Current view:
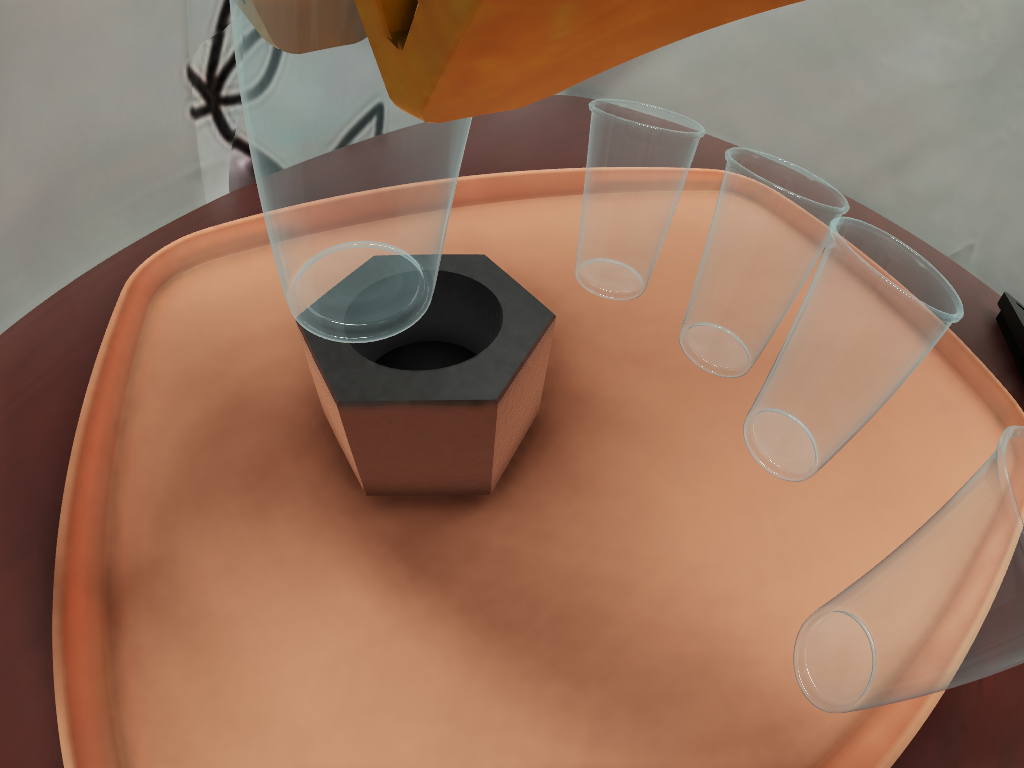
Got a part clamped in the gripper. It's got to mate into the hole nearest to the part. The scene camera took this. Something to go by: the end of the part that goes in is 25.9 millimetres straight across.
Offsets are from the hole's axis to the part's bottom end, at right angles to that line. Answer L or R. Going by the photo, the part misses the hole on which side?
L
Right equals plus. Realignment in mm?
10.1 mm
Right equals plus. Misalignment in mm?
-10.1 mm
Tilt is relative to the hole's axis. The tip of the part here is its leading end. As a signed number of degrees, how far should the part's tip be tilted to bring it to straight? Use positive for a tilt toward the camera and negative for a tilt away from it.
+7.9°
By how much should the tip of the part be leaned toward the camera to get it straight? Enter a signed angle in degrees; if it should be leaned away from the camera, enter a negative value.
7.9°
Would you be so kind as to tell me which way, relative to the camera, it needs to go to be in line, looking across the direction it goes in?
Away from the camera
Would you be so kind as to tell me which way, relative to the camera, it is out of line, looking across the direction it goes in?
Toward the camera
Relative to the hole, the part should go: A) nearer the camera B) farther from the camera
B
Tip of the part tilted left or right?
Left
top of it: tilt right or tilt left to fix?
left
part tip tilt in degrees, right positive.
-5.1
